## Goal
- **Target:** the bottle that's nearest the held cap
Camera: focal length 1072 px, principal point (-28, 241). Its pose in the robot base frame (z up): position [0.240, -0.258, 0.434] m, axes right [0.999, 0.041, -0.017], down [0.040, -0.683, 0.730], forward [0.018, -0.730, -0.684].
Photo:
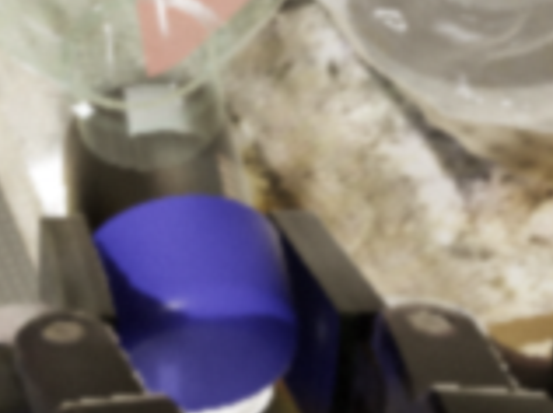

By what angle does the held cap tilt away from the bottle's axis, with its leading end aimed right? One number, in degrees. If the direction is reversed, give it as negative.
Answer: -1.4
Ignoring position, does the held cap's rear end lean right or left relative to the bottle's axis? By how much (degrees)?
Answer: 1.4 deg right
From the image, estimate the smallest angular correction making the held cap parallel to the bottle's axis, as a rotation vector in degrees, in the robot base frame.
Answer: [-3, -2, 0]
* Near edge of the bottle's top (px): (142, 58)
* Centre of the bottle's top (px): (151, 116)
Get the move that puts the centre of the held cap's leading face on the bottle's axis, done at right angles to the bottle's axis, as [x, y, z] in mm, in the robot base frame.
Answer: [-1.2, 1.8, 0.0]
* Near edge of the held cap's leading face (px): (167, 195)
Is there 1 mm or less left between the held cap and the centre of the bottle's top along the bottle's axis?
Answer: No
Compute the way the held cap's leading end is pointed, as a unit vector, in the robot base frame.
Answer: [-0.04, 0.05, -1.00]
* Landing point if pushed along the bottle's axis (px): (156, 125)
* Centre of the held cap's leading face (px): (177, 261)
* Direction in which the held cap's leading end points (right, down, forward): [-0.02, -0.76, 0.64]
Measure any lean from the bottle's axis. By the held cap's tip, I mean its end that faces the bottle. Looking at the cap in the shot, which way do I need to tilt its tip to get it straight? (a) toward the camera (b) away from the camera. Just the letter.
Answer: b
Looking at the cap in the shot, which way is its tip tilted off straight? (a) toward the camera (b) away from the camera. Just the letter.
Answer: a
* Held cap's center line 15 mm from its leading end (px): (192, 341)
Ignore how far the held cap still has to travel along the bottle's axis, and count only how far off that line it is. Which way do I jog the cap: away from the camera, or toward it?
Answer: toward
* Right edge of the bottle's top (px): (226, 104)
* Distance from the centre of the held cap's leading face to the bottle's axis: 2 mm
